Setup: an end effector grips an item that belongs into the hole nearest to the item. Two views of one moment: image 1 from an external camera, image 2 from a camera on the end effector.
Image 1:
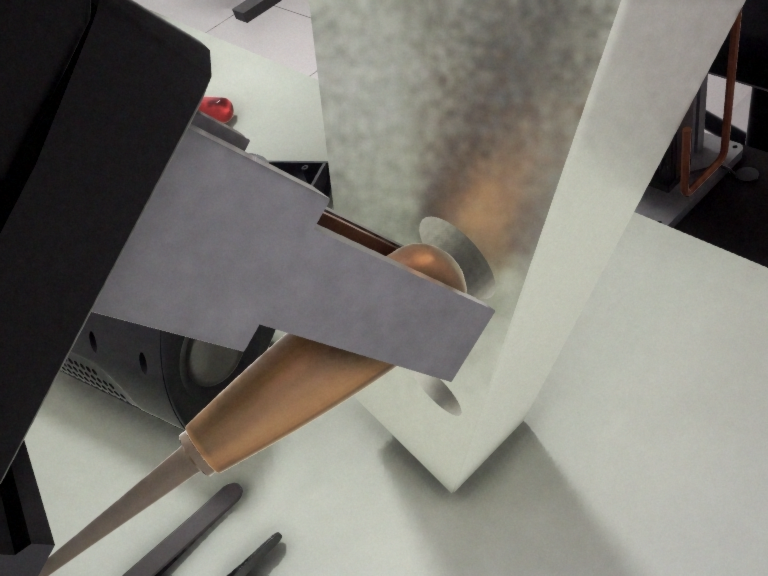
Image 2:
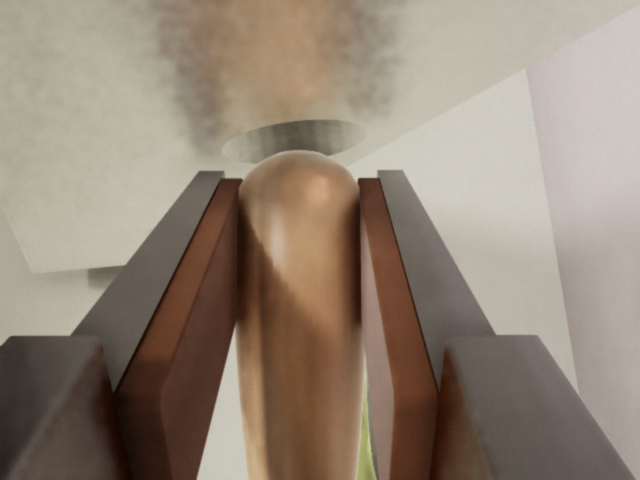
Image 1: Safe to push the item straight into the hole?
Not yet. Tilt the item's back end 5° down in the image and 6° toward the camera, pivoting on its leading end. Then guide it straight in.
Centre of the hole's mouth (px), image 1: [456, 258]
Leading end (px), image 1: [454, 263]
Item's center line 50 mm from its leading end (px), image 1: [250, 416]
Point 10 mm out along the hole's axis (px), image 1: [421, 289]
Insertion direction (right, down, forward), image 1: [0.72, -0.62, 0.32]
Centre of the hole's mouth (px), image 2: [295, 144]
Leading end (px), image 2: [299, 152]
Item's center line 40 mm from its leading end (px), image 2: [299, 434]
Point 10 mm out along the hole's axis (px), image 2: [303, 212]
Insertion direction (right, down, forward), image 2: [-0.13, -0.99, 0.10]
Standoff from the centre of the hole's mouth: 1 mm
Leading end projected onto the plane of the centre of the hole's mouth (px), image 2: [298, 144]
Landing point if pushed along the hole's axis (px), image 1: [458, 260]

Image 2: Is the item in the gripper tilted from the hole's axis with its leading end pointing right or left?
Right

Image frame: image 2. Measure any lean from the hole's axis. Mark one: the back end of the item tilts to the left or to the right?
left
